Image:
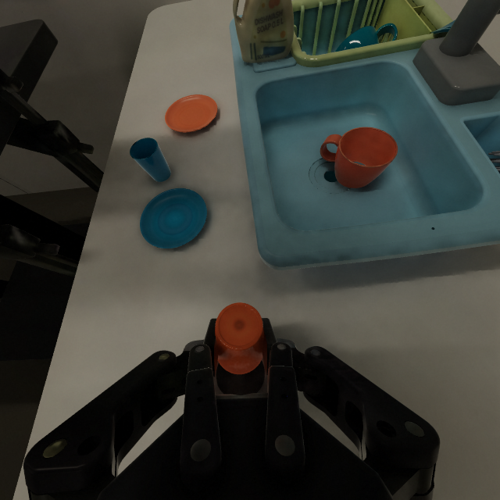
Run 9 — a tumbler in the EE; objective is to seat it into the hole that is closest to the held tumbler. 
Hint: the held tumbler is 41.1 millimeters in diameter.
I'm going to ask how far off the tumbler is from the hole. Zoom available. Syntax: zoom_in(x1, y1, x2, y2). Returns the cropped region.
zoom_in(140, 290, 330, 480)
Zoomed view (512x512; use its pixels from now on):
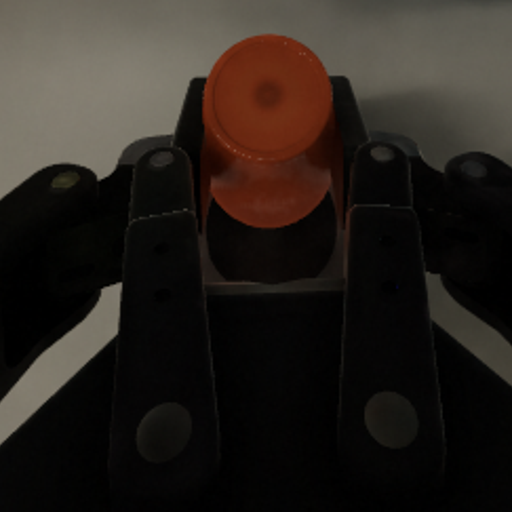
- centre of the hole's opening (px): (271, 209)
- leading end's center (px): (270, 151)
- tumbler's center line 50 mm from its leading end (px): (268, 97)
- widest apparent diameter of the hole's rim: 162 px
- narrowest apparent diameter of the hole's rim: 142 px
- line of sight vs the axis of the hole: 11°
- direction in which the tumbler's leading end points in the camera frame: [-0.03, 0.63, 0.78]
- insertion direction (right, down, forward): [-0.03, 0.65, 0.76]
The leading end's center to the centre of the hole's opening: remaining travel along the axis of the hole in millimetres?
Hard to tell from nearly end-on: probably 0 to 11 mm. A side view would help.
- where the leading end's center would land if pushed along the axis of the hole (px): (270, 153)
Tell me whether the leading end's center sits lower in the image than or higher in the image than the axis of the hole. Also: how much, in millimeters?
higher, 15.4 mm
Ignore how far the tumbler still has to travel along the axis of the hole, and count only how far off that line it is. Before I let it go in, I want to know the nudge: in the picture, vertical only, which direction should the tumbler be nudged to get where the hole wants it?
Down
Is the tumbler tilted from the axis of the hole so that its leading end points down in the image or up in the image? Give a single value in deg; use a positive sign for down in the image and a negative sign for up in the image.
-2
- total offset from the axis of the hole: 15.4 mm
